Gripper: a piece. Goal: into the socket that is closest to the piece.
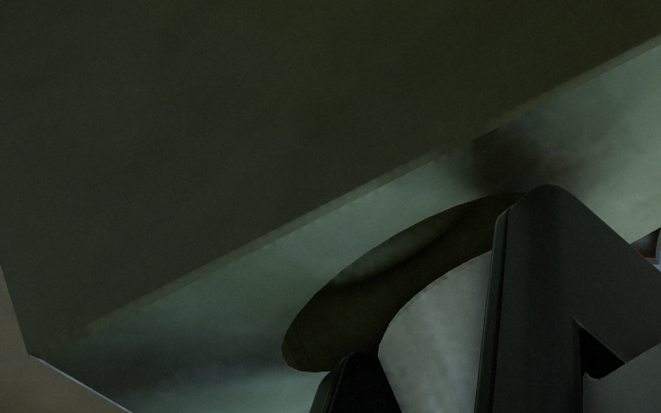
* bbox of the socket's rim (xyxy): [282, 192, 550, 372]
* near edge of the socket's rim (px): (386, 239)
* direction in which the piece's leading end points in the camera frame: [-0.39, -0.76, 0.52]
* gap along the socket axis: 3 mm
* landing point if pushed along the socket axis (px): (469, 278)
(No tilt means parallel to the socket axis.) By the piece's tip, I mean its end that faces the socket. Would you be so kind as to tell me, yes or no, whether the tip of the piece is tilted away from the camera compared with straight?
Yes
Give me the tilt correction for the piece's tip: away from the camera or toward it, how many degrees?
Toward the camera, 5°
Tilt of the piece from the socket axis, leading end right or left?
right
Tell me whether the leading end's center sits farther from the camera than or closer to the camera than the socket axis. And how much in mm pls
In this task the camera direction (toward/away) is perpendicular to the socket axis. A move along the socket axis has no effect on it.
farther, 5 mm
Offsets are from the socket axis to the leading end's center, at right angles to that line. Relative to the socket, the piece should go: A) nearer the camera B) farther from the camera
A
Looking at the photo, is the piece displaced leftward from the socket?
No
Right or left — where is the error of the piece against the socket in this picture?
Right
